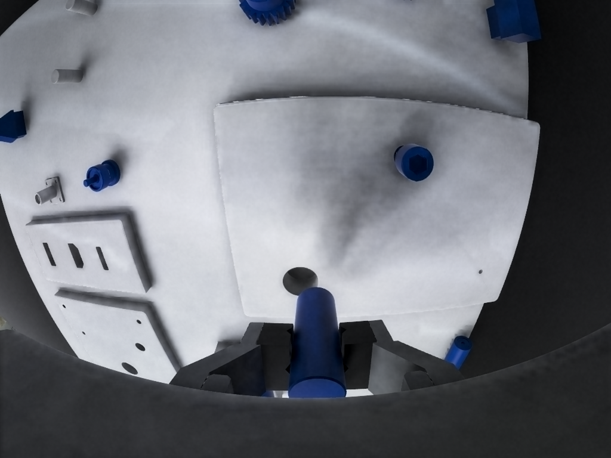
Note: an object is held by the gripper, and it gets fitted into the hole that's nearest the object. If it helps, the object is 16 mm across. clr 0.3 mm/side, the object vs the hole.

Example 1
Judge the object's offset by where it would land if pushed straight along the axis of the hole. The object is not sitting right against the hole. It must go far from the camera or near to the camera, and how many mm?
Far from the camera, by 1 mm.
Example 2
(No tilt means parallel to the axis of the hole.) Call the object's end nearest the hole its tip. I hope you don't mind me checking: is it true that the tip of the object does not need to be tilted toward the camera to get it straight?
No
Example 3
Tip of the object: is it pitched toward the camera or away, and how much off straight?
Away, 8°
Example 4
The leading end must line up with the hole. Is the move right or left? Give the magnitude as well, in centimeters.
Left, 0.7 cm
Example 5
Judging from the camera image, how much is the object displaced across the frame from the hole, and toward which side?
7 mm toward the right
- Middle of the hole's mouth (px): (300, 282)
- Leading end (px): (315, 302)
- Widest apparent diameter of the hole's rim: 36 px
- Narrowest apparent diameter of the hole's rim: 28 px
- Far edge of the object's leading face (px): (315, 318)
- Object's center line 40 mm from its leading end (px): (316, 372)
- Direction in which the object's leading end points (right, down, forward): [0.02, -0.29, 0.96]
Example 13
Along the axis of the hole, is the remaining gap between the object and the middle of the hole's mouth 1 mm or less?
No
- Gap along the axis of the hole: 1.6 cm
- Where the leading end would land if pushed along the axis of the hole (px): (315, 280)
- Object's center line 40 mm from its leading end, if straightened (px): (316, 383)
